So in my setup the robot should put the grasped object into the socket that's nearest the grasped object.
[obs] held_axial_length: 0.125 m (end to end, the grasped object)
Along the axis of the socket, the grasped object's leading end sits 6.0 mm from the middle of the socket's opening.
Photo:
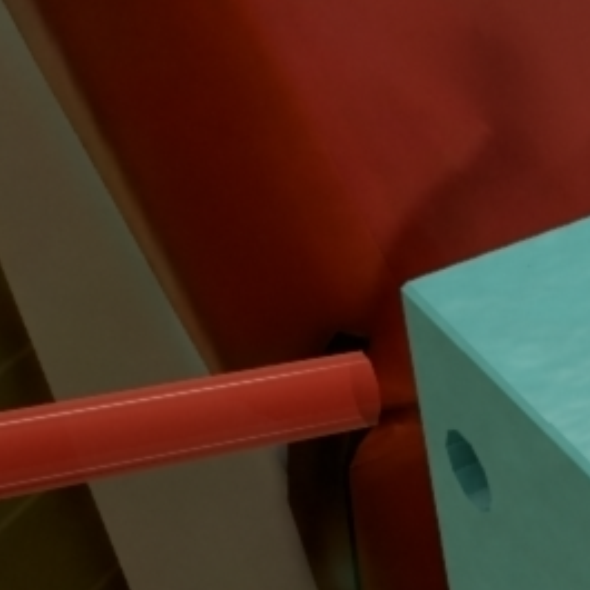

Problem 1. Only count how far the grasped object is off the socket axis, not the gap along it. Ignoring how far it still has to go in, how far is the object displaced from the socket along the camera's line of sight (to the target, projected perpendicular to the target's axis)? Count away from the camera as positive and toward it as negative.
-5.2 mm

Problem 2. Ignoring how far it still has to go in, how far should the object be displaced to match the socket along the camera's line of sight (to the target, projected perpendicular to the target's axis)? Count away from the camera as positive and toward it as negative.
+5.2 mm

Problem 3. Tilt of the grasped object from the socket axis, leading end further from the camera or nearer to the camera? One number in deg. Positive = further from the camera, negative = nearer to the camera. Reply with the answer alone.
4

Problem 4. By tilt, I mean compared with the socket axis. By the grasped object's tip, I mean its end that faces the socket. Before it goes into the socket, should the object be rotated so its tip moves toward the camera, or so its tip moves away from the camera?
It should be rotated so its tip moves toward the camera.

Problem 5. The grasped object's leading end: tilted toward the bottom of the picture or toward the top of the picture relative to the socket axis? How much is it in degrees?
Down, 11 deg

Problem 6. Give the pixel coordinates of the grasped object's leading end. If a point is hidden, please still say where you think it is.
(365, 388)

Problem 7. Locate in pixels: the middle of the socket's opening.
(468, 470)

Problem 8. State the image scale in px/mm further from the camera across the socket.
4.2

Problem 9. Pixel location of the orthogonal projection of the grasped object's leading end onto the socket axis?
(393, 502)

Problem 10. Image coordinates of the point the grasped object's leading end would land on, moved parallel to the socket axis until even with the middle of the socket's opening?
(443, 358)

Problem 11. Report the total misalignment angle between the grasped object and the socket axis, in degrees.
11 deg
